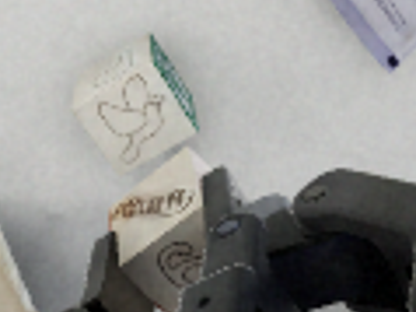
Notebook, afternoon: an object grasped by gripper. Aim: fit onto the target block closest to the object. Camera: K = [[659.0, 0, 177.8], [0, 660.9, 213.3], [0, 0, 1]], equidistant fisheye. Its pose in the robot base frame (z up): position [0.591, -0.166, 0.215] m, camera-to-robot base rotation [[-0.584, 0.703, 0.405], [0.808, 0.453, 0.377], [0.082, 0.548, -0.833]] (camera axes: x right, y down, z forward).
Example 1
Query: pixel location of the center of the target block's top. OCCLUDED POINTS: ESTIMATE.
[135, 121]

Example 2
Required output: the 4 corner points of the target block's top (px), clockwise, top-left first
[69, 109], [153, 59], [201, 132], [119, 178]

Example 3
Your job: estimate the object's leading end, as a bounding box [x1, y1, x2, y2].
[106, 144, 247, 261]

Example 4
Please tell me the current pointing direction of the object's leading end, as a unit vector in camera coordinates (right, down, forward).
[-0.12, -0.59, 0.80]

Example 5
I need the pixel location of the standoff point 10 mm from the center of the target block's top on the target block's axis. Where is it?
[136, 135]

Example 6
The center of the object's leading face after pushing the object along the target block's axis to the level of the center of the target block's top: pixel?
[171, 159]

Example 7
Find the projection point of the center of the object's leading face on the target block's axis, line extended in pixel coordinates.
[138, 164]

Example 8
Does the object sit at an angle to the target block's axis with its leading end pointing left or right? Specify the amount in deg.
Left, 2.0 degrees

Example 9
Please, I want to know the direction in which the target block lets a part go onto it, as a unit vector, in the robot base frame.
[0.00, 0.00, -1.00]

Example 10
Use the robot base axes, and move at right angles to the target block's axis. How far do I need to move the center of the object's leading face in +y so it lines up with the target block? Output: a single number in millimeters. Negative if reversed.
-17.8

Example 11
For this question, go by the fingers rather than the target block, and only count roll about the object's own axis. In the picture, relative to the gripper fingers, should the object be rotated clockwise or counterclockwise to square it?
It should be rotated clockwise.

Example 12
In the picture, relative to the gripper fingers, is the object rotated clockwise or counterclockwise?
It's rotated counterclockwise.

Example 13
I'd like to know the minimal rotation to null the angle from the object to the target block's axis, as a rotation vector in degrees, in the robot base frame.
[4, -1, 0]

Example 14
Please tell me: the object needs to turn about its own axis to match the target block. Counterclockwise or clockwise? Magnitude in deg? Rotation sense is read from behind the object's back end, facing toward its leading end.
Clockwise, 10.3 degrees

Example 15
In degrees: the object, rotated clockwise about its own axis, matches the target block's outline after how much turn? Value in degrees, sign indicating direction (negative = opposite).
10.3

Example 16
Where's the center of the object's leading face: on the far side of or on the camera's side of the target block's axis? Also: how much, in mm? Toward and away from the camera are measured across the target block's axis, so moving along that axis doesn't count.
Far side, 15.6 mm

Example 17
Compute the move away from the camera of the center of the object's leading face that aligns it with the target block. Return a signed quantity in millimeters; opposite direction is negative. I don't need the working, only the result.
-15.6

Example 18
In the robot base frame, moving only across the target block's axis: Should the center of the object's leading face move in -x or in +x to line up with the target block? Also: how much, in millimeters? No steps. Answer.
-x, 5.3 mm

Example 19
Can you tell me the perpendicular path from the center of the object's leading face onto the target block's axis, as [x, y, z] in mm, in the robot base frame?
[-5.3, -17.8, 0.0]

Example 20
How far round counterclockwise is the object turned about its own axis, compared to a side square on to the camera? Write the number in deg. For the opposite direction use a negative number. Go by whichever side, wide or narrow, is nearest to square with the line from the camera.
30.6
